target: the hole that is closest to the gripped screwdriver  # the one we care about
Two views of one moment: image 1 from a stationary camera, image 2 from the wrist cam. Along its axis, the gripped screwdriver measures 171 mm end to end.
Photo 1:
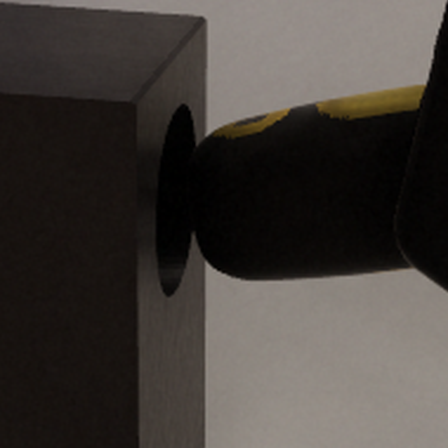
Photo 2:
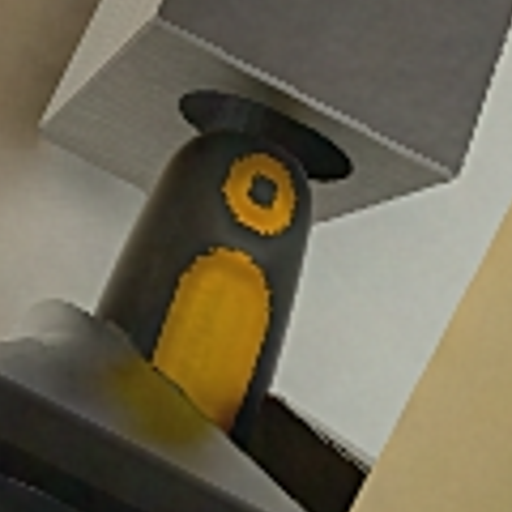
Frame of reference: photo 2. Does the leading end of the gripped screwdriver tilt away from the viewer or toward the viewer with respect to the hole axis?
away

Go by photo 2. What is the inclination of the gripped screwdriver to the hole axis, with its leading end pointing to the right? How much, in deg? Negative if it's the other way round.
-3

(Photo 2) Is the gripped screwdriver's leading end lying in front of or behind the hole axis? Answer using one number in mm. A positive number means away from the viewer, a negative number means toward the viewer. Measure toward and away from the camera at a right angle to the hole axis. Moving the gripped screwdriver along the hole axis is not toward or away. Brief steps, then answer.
Photo 2: leading end at [250, 153], hole at [263, 137]
Photo 1: leading end at [194, 208], hole at [176, 200]
Let g be the gap along the axis, d the offset away from photo 2's camera, and s the offset to the right in photo 2
s ≈ -0.6 mm
In photo 2 it looks 1.9 mm out along the axis: 0.96 g + 0.29 d = 1.9
In photo 1 it looks 0.7 mm across the axis (down is positive): 0.84 d - 0.55 s = 0.7
Solving: g = 1.8 mm, d = 0.4 mm
Final answer: 0.4

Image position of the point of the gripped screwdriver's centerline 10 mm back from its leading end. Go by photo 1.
[293, 194]

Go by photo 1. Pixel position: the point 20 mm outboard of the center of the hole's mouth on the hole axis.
[377, 214]

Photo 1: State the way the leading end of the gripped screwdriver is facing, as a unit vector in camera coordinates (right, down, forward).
[-0.98, 0.14, 0.13]

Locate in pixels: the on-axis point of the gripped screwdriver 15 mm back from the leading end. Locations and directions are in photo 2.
[202, 289]

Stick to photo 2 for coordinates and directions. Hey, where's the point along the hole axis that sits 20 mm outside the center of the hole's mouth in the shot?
[183, 329]

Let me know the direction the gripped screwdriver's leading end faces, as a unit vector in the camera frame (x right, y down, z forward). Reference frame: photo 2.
[0.30, -0.72, 0.62]

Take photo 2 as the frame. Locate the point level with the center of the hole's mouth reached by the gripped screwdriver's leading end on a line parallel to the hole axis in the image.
[257, 136]

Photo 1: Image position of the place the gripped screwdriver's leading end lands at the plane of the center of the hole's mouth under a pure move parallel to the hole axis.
[175, 207]

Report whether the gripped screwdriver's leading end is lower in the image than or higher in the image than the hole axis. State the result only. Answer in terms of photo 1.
lower

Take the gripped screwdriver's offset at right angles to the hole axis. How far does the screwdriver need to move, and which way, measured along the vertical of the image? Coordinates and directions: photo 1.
0.7 mm toward the top
